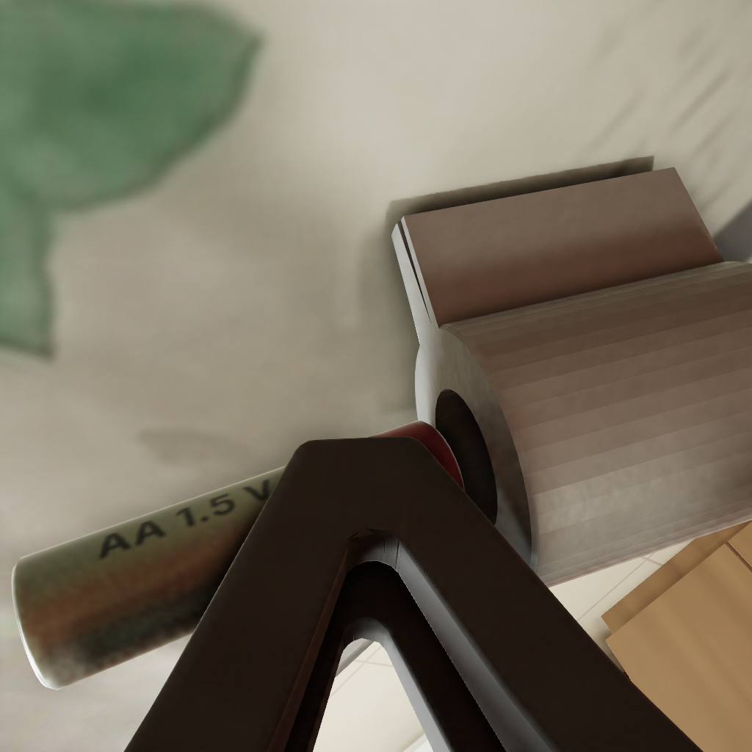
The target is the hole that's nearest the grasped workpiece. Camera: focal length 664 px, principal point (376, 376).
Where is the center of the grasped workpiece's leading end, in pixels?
(446, 467)

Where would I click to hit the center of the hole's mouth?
(463, 460)

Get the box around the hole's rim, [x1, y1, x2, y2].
[435, 389, 497, 533]

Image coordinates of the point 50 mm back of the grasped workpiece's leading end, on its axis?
(33, 624)

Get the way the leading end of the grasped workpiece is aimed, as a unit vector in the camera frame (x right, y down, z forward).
[0.90, -0.28, 0.34]

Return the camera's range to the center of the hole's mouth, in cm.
8.2 cm

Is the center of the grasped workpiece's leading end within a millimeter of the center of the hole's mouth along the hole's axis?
yes

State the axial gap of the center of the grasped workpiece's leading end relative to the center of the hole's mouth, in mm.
0.6 mm

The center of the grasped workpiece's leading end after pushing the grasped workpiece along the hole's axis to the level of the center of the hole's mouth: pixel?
(451, 466)

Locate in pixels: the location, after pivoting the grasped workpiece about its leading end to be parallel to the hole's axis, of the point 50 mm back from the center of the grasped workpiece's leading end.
(36, 581)

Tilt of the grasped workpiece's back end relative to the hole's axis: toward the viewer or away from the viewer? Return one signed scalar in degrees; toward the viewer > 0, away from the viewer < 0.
6.0

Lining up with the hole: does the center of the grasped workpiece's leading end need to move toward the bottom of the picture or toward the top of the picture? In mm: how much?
up, 0.3 mm

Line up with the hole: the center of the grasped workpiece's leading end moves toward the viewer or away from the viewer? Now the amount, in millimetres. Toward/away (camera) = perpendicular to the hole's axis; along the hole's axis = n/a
toward, 5.6 mm

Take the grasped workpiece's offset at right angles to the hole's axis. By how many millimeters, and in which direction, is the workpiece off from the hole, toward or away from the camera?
5.6 mm away from the camera
